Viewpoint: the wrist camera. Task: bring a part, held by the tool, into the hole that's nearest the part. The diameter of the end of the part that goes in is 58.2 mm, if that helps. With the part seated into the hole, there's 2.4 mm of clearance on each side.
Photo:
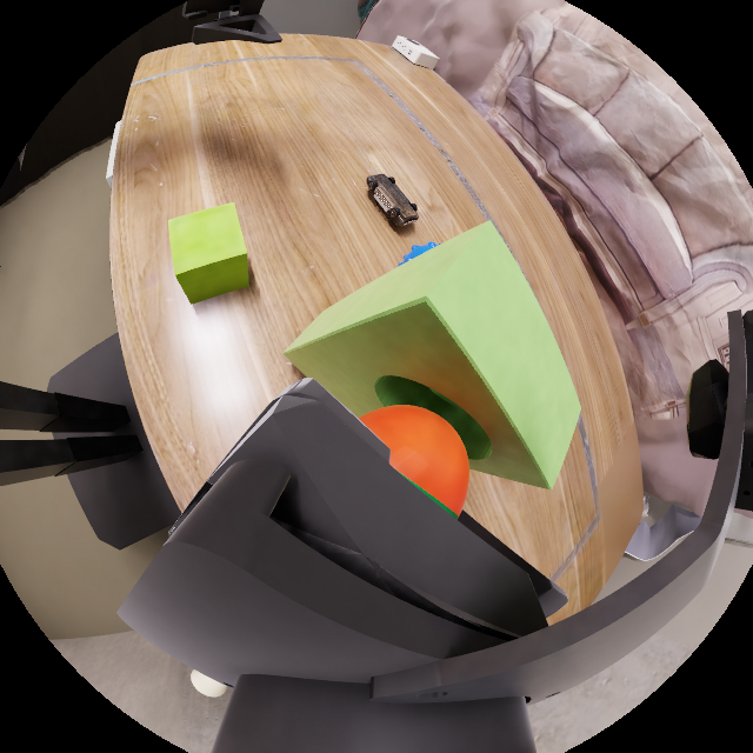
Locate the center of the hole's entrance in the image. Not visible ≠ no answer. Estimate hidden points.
(430,421)

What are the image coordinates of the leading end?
(439,419)

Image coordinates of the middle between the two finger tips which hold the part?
(388,464)

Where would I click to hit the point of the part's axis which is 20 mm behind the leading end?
(411,457)

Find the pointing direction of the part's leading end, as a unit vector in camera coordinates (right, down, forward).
[0.61, -0.74, 0.27]

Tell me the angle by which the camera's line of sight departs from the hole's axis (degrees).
70 degrees

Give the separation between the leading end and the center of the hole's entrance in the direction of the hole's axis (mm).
1.0 mm

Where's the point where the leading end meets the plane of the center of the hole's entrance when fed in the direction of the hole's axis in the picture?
(440,417)

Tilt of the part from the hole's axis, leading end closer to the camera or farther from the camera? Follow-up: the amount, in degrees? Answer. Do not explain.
closer, 4 degrees

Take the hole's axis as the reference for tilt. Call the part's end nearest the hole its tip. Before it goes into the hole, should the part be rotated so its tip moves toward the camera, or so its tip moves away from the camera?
It should be rotated so its tip moves away from the camera.

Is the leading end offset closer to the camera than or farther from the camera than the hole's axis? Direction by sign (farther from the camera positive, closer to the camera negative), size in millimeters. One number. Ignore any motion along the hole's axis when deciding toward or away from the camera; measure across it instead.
-11.4

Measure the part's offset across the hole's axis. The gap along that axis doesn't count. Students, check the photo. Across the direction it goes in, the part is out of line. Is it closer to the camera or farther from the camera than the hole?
Closer

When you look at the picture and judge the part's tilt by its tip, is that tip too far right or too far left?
The tip is too far right.

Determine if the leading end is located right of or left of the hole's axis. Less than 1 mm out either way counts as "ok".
right
